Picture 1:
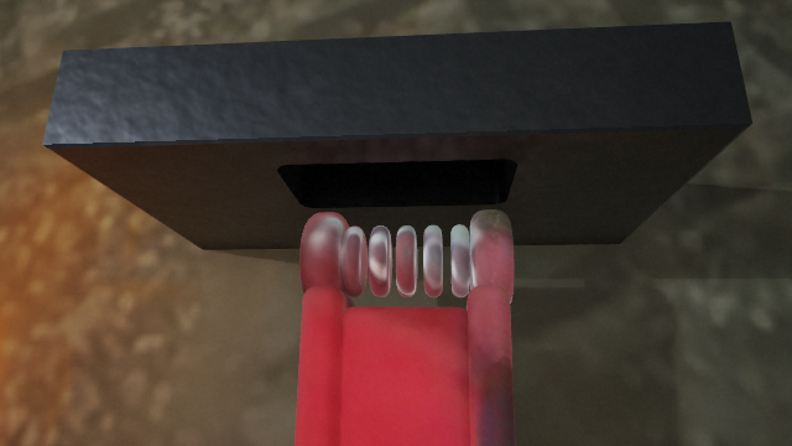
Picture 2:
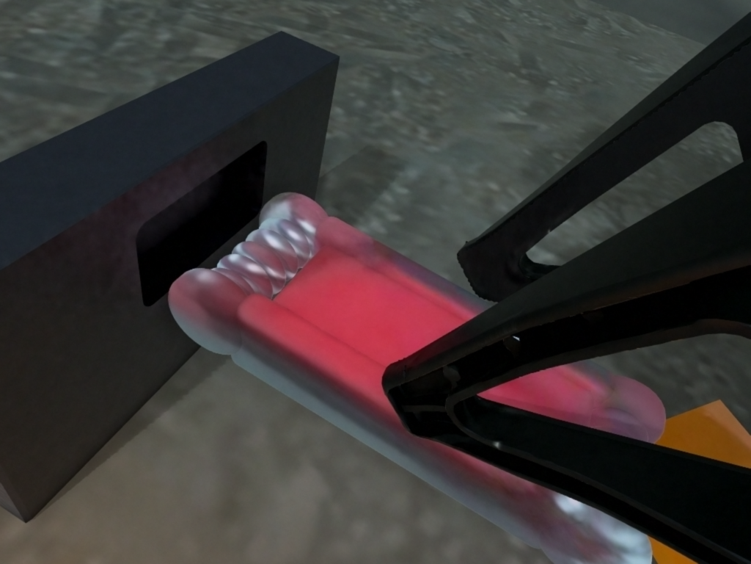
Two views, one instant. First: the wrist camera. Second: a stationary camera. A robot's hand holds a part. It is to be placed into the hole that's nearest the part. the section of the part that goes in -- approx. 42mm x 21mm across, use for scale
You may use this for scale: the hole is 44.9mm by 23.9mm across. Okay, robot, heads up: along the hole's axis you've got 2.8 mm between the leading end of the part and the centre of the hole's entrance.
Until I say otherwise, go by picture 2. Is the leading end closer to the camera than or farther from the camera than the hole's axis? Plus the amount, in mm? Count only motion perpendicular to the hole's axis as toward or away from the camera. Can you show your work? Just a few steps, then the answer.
Picture 2: leading end at (222, 247), hole at (209, 219)
Picture 1: leading end at (408, 212), hole at (399, 186)
Let g be the gap along the axis, d the offset away from picture 2's camera, and s the offset downward in picture 2
s ≈ 4.4 mm
In picture 2 it looks 5.7 mm out along the axis: 0.89 g + 0.46 d - 0.01 s = 5.7
In picture 1 it looks 2.0 mm across the axis (right is positive): 0.72 d - 0.69 s = 2.0
Solving: g = 2.8 mm, d = 7.0 mm
Answer: 7.0 mm farther
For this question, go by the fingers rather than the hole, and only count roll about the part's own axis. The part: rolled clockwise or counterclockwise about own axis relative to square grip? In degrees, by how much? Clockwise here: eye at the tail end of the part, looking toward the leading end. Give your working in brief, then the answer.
Across its leading end, its midline runs from (163, 298) to (271, 205)
Square in the fingers, that would run from (163, 294) to (270, 209)
So it's rolled about 4° counterclockwise
Answer: 4 degrees counterclockwise
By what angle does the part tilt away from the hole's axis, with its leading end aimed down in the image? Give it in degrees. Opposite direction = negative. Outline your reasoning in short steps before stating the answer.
Leading end at (222, 247)
50 mm back along its center line: (401, 351)
If it were straight, that would be at (405, 342)
The difference has a component of 10.0 px down in the image
At about 4.37 px/mm, that's 10.0 / 4.37 = 2.3 mm
Its tail end leans asin(2.3 / 50) = 3° that way, so its leading end points up in the image
Answer: -3
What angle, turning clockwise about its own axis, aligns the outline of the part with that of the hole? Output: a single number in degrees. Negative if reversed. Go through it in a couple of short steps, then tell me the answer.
Across its leading end, its midline runs from (163, 298) to (271, 205)
Matched to the hole, that would run from (163, 297) to (270, 206)
So it's rolled about 1° counterclockwise
Answer: 1
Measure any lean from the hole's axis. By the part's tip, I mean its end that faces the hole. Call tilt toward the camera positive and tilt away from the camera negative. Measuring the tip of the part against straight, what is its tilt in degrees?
+2°
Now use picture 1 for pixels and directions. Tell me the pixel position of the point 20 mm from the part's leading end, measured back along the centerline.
(407, 307)
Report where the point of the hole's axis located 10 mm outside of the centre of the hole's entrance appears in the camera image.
(398, 234)
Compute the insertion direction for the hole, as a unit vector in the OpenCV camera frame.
[0.01, -0.95, 0.31]
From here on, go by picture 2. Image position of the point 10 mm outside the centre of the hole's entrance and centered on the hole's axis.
(246, 237)
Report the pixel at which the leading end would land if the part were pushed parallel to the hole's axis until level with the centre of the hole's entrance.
(213, 242)
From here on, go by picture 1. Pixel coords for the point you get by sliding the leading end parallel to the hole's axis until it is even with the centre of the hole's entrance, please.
(408, 200)
